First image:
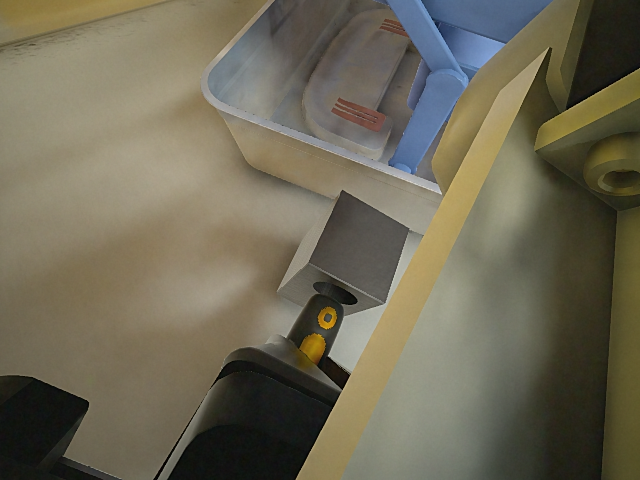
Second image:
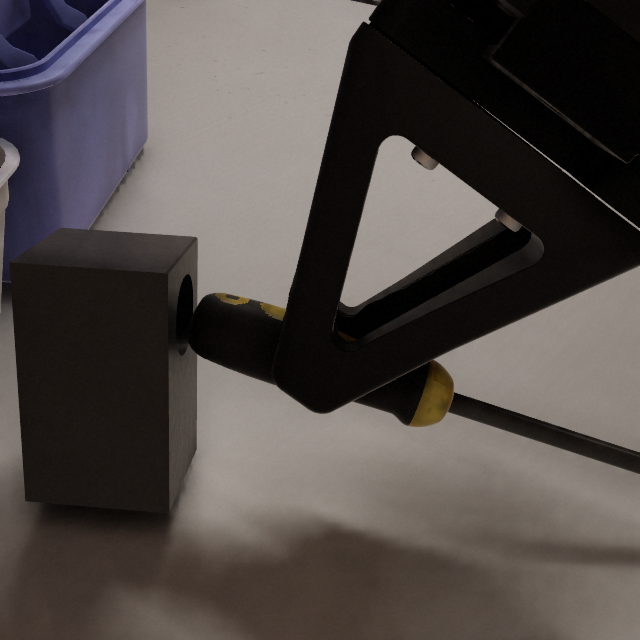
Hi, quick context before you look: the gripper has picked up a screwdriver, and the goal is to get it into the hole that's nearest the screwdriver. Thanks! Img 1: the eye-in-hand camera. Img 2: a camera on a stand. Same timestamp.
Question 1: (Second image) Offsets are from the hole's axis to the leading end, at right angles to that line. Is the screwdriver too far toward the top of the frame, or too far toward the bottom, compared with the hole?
Too far toward the bottom
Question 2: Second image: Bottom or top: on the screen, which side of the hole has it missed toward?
bottom
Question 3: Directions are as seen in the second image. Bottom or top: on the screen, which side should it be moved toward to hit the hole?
top
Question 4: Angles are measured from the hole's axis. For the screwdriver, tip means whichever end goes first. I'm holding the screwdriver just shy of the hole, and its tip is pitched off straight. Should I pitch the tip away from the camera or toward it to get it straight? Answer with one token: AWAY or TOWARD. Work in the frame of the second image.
AWAY
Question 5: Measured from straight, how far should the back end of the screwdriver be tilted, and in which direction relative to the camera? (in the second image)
4°, toward the camera
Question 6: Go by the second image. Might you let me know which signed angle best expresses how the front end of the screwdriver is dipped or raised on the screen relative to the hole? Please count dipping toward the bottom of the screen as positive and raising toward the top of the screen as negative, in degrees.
-14°
